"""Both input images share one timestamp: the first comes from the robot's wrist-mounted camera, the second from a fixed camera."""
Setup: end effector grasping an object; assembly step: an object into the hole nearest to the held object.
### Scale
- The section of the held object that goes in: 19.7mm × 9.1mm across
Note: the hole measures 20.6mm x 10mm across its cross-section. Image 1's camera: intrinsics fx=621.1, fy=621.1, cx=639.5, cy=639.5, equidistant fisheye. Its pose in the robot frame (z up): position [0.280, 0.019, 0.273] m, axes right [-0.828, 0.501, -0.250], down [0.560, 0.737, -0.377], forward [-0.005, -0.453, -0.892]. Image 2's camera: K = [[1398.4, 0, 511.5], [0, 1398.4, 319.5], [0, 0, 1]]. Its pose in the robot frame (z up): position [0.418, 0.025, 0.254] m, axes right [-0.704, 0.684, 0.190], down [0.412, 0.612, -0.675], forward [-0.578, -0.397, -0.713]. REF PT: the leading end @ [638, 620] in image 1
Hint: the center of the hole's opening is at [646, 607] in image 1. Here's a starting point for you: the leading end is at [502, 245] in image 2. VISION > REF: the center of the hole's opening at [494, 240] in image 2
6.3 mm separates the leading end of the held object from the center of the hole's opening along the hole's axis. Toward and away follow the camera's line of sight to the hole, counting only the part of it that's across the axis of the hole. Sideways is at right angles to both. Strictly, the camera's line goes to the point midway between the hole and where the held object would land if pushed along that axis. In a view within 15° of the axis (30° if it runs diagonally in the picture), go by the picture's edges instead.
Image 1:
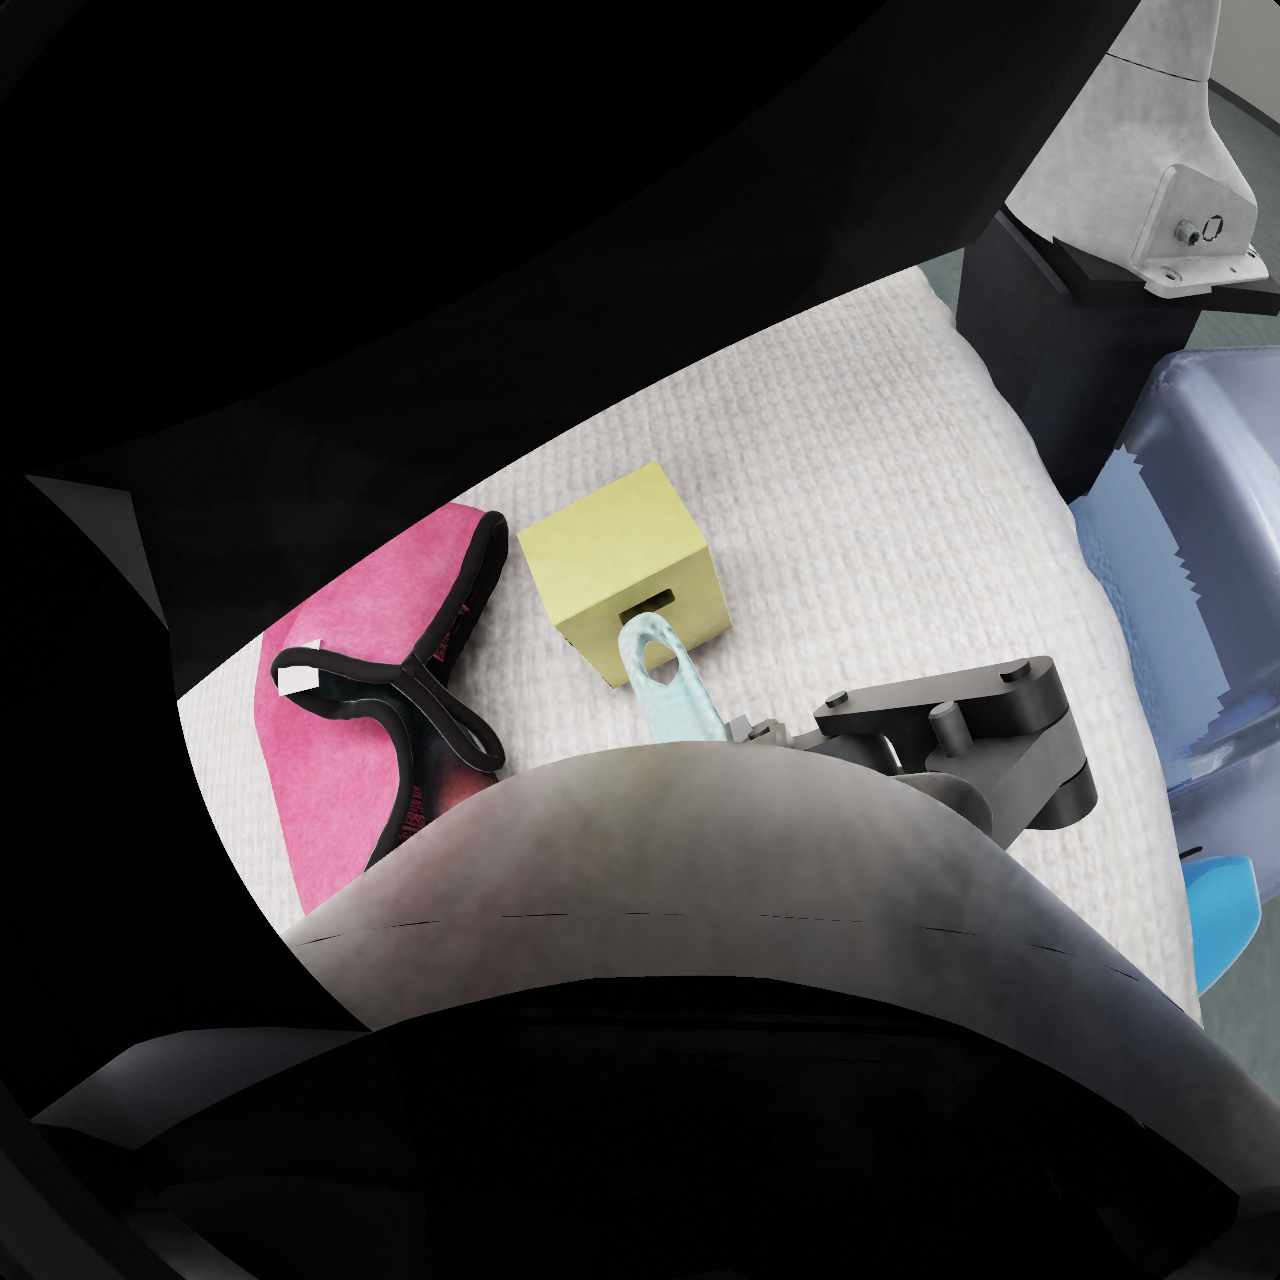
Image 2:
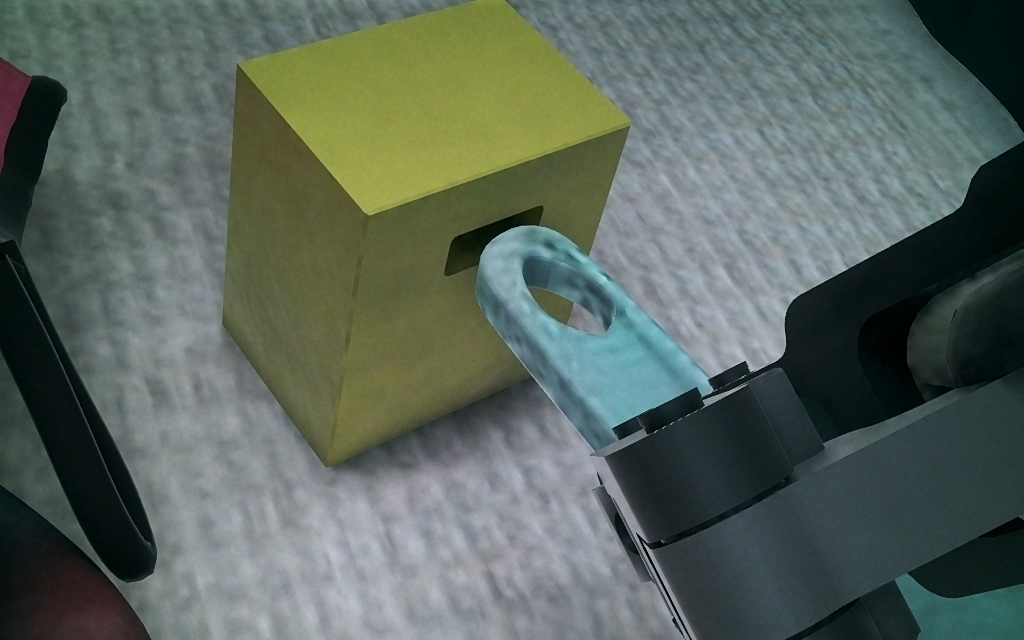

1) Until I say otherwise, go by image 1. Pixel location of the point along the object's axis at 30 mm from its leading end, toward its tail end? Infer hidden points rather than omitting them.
[674, 697]
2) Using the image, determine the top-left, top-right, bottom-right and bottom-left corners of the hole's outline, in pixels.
[616, 615], [670, 587], [676, 600], [624, 627]
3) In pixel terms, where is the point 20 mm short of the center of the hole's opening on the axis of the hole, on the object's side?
[670, 655]
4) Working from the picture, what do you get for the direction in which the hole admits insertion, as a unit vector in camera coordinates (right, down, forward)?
[-0.39, -0.81, 0.45]
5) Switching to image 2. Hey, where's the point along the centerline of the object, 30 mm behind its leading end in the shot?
[609, 364]
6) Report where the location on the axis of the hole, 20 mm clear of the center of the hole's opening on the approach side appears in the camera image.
[562, 315]
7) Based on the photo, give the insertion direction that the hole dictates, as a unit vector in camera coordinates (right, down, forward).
[-0.58, -0.66, 0.47]
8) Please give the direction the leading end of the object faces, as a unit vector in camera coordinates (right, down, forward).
[-0.58, -0.66, 0.49]
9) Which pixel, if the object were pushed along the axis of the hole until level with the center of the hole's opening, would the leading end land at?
[481, 222]
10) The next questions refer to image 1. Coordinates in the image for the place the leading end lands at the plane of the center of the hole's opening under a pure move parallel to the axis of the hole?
[631, 605]
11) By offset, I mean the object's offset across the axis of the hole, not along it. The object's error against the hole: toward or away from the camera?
Toward
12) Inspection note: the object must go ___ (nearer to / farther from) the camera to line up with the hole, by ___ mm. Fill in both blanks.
Farther from, 5.9 mm
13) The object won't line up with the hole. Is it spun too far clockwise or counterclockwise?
It's spun 3° too far counterclockwise.
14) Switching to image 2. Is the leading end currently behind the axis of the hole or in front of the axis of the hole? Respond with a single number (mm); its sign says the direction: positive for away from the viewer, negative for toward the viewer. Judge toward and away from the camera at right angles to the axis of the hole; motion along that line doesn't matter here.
-7.3
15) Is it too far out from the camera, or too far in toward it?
Too far in toward the camera, 7.3 mm.
